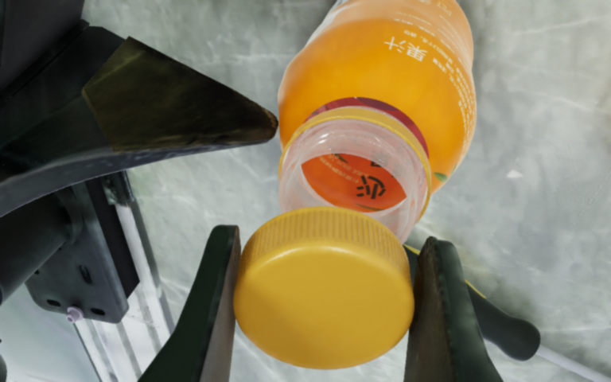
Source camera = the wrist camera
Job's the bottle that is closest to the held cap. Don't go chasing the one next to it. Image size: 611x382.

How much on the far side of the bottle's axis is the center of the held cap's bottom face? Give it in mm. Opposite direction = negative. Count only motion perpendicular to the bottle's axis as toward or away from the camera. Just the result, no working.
10.8
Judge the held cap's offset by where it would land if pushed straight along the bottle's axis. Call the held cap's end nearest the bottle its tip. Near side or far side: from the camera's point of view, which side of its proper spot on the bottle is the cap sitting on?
Far side
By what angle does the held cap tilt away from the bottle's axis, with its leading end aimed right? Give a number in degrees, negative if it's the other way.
-11
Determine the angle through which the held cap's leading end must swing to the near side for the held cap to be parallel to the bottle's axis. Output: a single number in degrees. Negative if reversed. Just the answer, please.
4
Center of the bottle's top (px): [344, 209]
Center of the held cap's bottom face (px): [323, 274]
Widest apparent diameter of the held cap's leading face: 169 px
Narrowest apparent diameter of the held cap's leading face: 125 px
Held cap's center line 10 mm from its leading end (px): [323, 305]
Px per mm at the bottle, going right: 4.1
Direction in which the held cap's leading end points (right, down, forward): [0.04, -0.56, 0.83]
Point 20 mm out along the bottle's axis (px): [327, 264]
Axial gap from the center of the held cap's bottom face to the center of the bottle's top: 12.8 mm
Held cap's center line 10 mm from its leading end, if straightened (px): [313, 305]
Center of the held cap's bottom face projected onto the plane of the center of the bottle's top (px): [334, 240]
